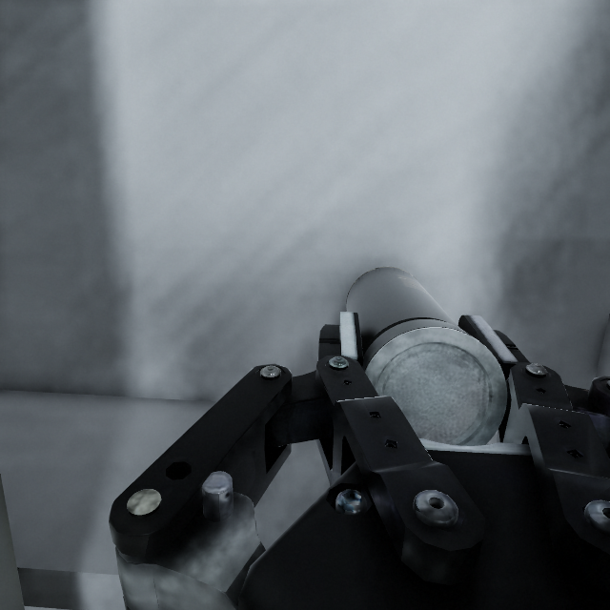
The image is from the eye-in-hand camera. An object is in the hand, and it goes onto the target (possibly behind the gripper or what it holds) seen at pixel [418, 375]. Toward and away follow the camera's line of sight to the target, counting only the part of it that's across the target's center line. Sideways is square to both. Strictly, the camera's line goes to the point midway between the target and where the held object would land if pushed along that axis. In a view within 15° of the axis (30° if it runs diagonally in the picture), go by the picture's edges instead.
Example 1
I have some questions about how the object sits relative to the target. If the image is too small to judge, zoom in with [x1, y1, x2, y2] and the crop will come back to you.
[310, 210, 560, 460]
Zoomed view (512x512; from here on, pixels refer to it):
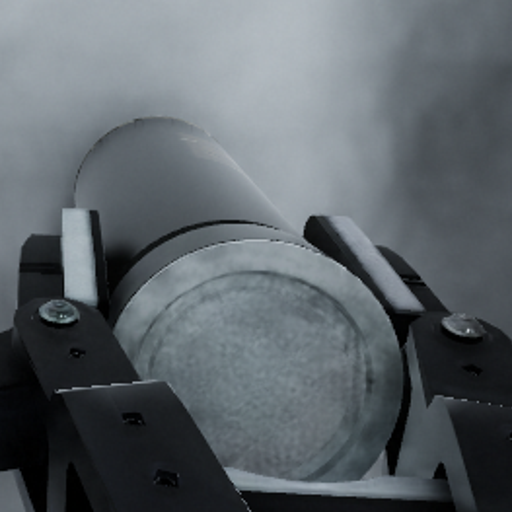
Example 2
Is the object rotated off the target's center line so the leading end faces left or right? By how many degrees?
Left, 3 deg
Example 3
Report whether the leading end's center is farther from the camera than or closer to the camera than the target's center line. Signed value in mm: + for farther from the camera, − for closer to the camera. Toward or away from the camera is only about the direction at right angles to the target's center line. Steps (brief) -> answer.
Leading end at (231, 356), target at (221, 339)
Gap along the axis ≈ 10.8 mm
Pushed straight on, it lands at (218, 327)
Its miss has a component of 11.9 px closer to the camera
Scale that way ≈ 5.7 px/mm
Offset = 11.9 / 5.7 = 2.1 mm
Answer: -2.1
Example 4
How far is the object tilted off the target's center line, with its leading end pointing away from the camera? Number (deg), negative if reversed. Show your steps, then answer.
Leading end at (231, 356)
10 mm back along its center line: (245, 379)
If it were straight, that would be at (245, 387)
The difference has a component of 7.7 px closer to the camera
At about 6.52 px/mm, that's 7.7 / 6.52 = 1.2 mm
Its back end leans asin(1.2 / 10) = 7° that way, so its leading end points farther from the camera
Answer: 7
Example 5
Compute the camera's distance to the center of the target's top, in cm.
15.4 cm
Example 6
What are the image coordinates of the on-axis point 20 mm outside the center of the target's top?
(247, 398)
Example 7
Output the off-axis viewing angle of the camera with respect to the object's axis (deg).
21 deg
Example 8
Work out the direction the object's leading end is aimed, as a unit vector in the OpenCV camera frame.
[0.06, -0.14, 0.99]
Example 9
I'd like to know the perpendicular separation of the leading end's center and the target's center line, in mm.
2.1 mm
